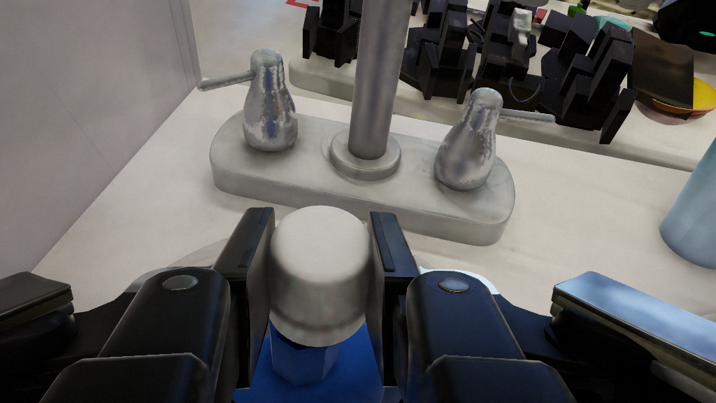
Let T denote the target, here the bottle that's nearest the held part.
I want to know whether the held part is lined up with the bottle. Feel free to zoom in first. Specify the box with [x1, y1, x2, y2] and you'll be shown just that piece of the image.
[200, 200, 400, 400]
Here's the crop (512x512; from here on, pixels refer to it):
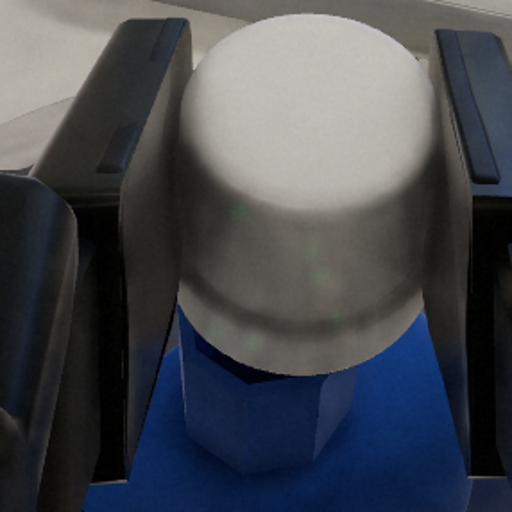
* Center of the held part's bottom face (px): [303, 252]
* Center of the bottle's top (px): [268, 308]
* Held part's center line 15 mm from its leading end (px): [308, 160]
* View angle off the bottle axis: 30 degrees
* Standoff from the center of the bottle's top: 14 mm
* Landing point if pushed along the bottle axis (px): [298, 326]
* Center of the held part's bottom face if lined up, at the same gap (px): [270, 233]
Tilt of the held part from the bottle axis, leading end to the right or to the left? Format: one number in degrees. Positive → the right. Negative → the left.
0
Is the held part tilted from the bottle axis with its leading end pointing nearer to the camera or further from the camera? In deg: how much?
Further, 1 degree
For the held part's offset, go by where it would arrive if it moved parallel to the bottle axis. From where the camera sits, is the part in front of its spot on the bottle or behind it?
in front
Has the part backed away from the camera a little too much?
No
